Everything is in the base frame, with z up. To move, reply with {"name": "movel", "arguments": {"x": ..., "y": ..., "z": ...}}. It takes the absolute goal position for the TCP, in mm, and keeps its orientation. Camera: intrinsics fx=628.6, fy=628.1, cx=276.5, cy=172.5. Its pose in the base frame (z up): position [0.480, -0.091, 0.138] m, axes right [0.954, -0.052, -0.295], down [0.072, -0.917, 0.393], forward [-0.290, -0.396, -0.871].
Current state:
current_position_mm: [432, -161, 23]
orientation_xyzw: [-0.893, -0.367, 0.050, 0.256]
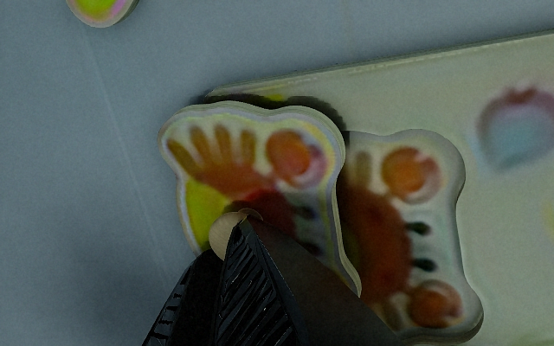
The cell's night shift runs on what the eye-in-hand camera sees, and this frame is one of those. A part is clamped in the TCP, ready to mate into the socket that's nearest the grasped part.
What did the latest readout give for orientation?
[-0.893, -0.367, 0.050, 0.256]
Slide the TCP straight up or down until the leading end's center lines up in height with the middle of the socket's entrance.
{"name": "movel", "arguments": {"x": 432, "y": -161, "z": 18}}
